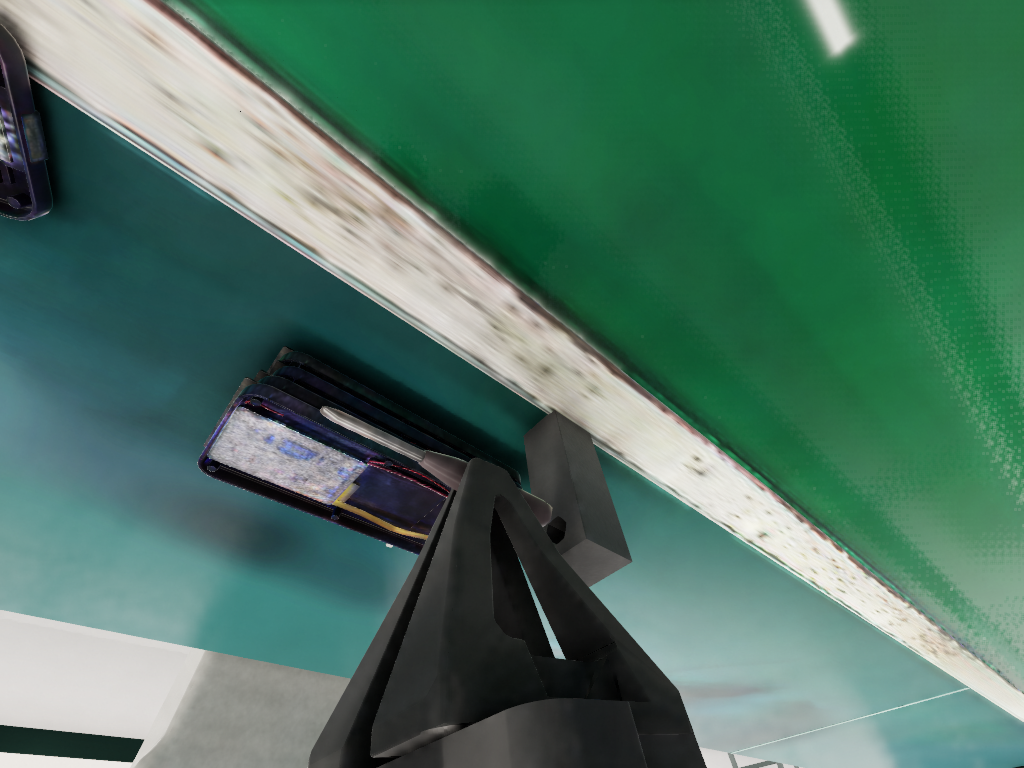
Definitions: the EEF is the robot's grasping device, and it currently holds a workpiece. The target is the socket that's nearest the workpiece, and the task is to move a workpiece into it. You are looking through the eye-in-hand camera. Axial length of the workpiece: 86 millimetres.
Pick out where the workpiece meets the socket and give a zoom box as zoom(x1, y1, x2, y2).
zoom(510, 480, 620, 590)
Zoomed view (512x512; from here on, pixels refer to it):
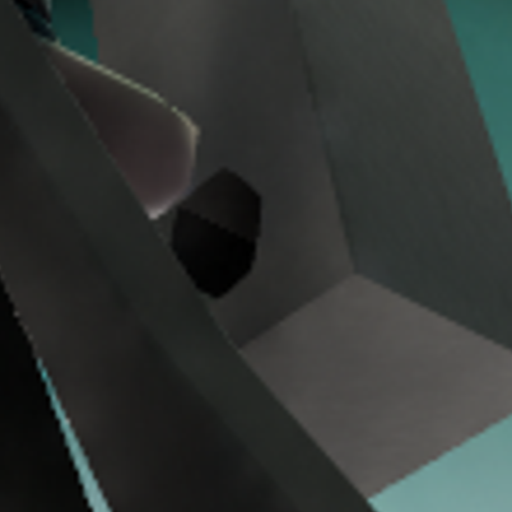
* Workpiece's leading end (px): [167, 168]
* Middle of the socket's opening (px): [213, 236]
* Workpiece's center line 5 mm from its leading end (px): [120, 145]
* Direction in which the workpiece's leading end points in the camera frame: [0.76, 0.49, 0.43]
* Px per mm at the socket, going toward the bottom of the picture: 12.3
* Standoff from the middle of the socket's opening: 12.5 mm
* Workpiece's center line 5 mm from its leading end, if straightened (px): [121, 145]
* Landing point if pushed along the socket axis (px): [276, 222]
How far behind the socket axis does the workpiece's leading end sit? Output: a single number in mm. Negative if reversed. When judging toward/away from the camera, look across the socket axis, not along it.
-6.4
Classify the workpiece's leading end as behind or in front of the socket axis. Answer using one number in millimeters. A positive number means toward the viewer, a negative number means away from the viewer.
6.4
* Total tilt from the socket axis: 1°
